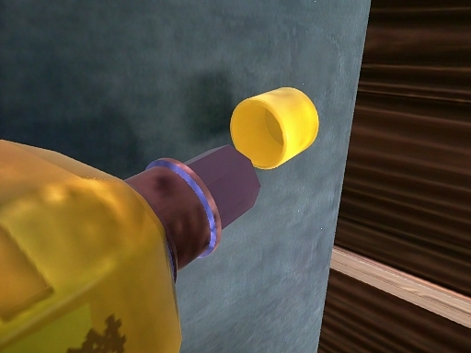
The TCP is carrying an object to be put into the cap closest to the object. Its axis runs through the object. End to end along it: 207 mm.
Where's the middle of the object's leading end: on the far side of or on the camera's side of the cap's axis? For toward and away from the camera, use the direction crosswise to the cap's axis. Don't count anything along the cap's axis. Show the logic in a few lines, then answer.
Leading end at (232, 177), cap at (256, 135)
Gap along the axis ≈ 24.8 mm
Pushed straight in, it lands at (274, 154)
Its miss has a component of 8.2 px towards the camera
Scale that way ≈ 1.9 px/mm
Offset = 8.2 / 1.9 = 4.3 mm
Final answer: Camera's side

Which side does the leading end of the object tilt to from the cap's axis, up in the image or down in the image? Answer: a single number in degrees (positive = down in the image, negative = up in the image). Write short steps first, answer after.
Leading end at (232, 177)
50 mm back along its center line: (100, 255)
If it were straight, that would be at (97, 252)
The difference has a component of 4.2 px down in the image
At about 4.07 px/mm, that's 4.2 / 4.07 = 1.0 mm
Its back end leans asin(1.0 / 50) = 1° that way, so its leading end points up in the image
Final answer: -1

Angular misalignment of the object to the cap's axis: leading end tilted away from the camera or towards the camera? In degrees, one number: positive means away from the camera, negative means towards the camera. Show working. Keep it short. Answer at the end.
Leading end at (232, 177)
50 mm back along its center line: (100, 255)
If it were straight, that would be at (97, 252)
The difference has a component of 1.1 px towards the camera
At about 1.3 px/mm, that's 1.1 / 1.3 = 0.8 mm
Its back end leans asin(0.8 / 50) = 1° that way, so its leading end points away from the camera
Final answer: 1

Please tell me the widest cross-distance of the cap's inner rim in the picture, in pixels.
65 px

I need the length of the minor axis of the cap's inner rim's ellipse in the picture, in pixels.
48 px

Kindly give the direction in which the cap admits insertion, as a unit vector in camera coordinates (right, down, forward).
[0.66, -0.37, 0.66]

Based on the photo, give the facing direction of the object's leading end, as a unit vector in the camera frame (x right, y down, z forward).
[0.64, -0.38, 0.67]
